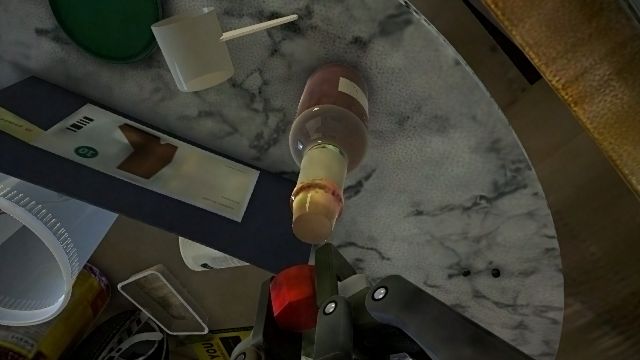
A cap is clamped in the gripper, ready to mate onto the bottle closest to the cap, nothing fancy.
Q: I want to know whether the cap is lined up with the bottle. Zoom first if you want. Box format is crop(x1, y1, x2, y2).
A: crop(220, 180, 390, 350)
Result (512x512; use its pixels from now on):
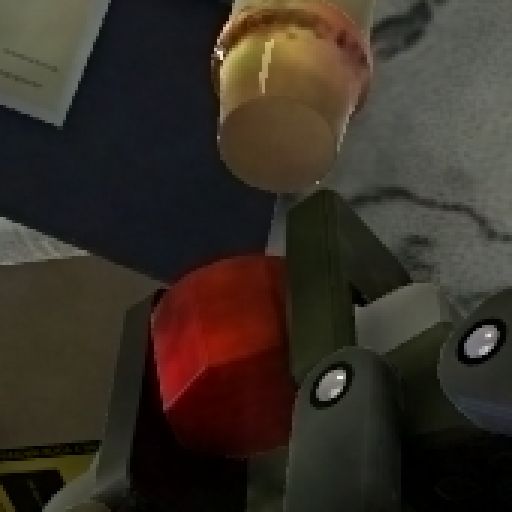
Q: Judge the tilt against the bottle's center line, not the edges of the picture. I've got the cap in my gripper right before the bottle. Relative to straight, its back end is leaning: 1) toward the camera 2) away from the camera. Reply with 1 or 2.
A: 2
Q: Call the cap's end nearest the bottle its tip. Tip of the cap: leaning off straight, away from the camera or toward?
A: Toward
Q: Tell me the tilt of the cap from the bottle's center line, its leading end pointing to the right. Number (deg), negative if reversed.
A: -19.8
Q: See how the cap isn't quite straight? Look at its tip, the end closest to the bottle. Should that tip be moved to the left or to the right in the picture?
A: Right
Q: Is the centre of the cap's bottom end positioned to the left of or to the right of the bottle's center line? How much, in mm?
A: left, 1 mm
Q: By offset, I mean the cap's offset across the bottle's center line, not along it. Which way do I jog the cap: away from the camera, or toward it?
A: toward
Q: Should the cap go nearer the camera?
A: Yes
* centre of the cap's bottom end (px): [240, 311]
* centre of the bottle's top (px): [277, 145]
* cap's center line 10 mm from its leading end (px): [254, 375]
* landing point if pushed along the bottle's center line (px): [264, 184]
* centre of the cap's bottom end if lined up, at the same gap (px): [254, 270]
